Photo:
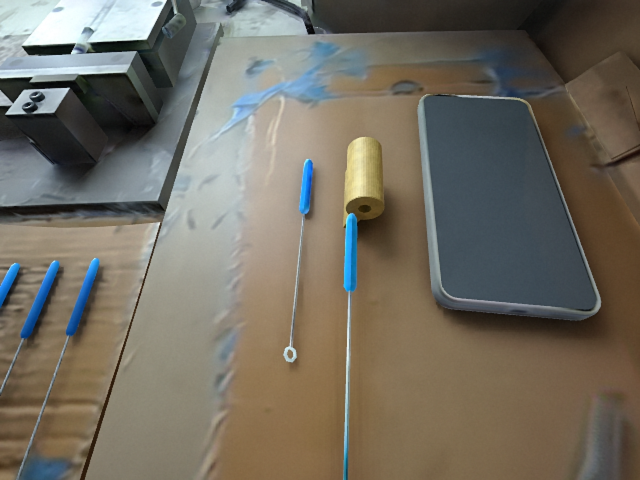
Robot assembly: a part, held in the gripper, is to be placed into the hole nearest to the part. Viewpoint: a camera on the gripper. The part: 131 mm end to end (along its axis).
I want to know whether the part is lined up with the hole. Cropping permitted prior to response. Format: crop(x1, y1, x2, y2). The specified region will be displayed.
crop(320, 180, 420, 280)
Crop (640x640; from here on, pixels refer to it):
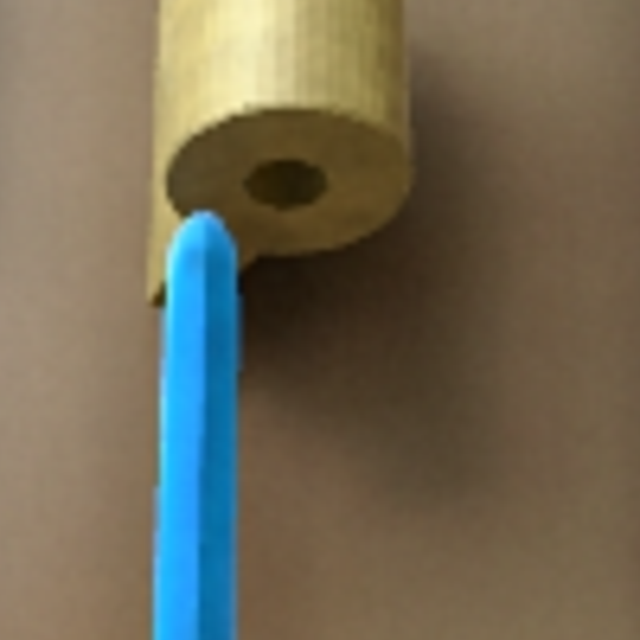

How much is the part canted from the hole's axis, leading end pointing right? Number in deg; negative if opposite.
0
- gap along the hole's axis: 4 mm
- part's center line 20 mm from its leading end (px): (198, 421)
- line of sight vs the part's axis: 51°
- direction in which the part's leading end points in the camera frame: [0.08, -0.82, 0.57]
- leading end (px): (203, 223)

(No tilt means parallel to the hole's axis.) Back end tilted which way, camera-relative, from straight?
Toward the camera.

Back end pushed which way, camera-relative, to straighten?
Away from the camera.
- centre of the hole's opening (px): (286, 184)
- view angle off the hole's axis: 53°
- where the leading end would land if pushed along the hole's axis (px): (204, 181)
